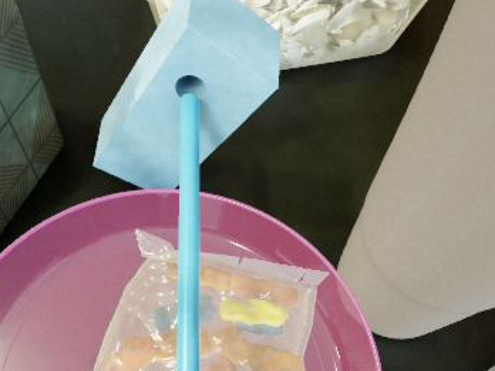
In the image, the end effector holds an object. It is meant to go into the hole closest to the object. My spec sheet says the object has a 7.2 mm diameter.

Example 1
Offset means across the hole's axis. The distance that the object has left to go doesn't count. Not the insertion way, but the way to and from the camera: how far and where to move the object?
2 mm closer to the camera
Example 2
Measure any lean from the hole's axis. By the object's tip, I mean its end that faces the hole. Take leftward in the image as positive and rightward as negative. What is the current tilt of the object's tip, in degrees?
5°
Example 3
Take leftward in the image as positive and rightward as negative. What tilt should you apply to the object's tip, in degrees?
-5°
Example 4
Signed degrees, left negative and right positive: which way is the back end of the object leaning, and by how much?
+5°
